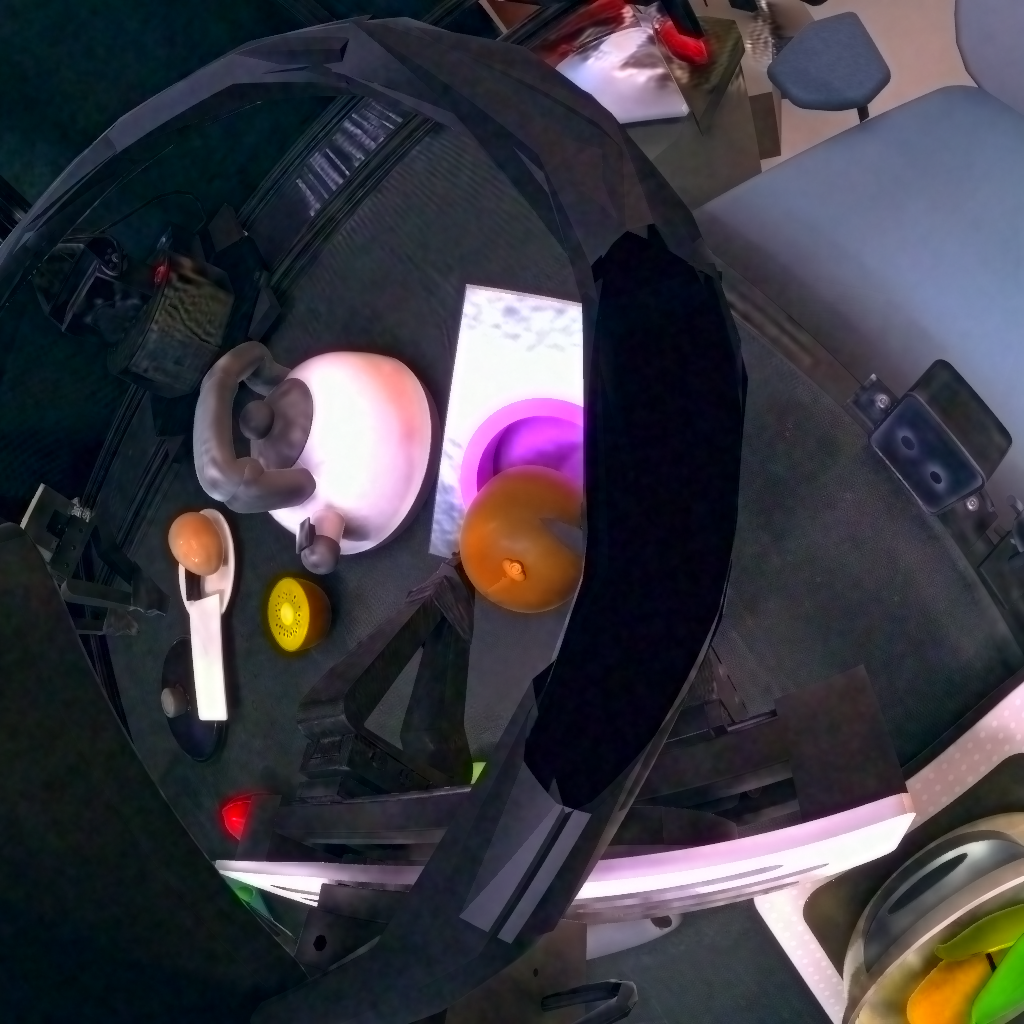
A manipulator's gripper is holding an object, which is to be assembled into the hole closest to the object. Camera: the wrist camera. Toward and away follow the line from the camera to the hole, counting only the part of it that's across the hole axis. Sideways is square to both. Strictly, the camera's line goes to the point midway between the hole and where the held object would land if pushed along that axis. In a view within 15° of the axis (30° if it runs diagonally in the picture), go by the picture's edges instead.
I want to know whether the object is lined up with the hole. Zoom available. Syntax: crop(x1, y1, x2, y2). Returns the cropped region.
crop(400, 380, 750, 730)
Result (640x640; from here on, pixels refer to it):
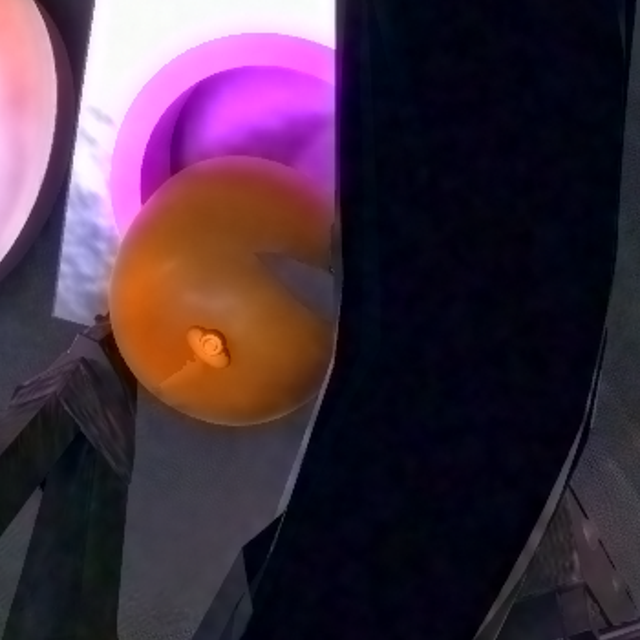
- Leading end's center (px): [251, 271]
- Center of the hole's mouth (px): [270, 198]
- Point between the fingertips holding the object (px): [239, 261]
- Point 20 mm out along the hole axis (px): [246, 234]
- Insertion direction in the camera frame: [0.25, -0.34, 0.91]
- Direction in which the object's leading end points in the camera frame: [0.25, -0.34, 0.91]
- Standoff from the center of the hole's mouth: 0 mm
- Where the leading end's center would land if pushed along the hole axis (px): [252, 270]
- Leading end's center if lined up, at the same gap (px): [269, 198]
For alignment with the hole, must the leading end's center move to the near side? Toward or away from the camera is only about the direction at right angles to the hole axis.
Yes
